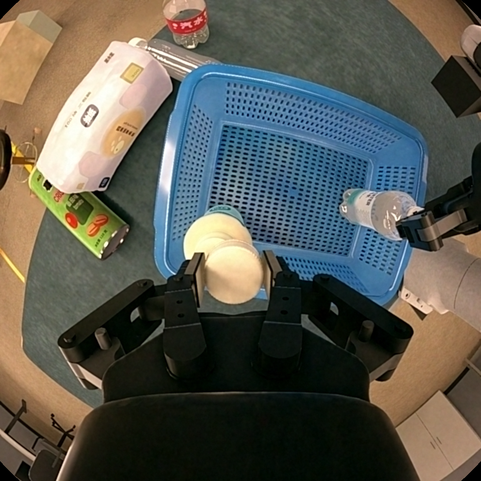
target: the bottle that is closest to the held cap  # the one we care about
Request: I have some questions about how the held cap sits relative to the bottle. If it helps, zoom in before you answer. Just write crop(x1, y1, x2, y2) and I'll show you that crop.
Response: crop(150, 190, 300, 340)
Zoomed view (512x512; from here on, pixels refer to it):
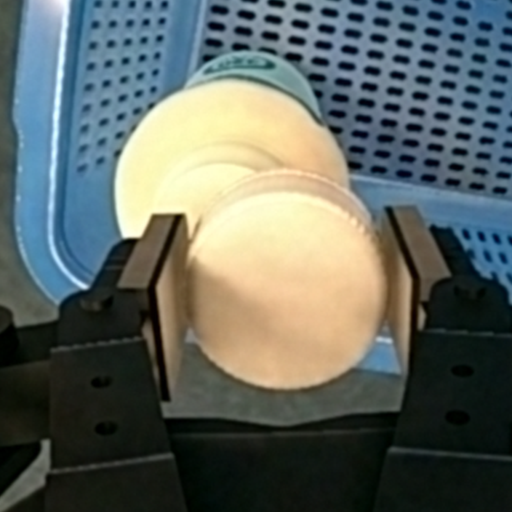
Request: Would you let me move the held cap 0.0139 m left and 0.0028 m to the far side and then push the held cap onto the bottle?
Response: No. Tilt the held cap's rear end 2.2° to the far side, pivoting on its leading end. Then make that move, and guide it straight on.
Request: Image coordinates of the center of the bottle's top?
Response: (224, 236)
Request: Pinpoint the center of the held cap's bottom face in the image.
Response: (285, 262)
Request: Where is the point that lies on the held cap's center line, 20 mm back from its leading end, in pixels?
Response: (285, 296)
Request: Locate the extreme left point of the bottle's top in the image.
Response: (150, 229)
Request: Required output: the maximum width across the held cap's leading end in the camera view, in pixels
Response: 193 px
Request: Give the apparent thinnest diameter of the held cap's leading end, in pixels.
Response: 182 px
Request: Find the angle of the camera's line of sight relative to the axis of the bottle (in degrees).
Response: 19.3°
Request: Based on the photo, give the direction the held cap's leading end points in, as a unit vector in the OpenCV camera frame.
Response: [-0.03, -0.20, 0.98]
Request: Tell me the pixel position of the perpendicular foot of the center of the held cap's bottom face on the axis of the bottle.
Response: (217, 268)
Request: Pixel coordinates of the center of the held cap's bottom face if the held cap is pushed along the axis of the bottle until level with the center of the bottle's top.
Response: (284, 230)
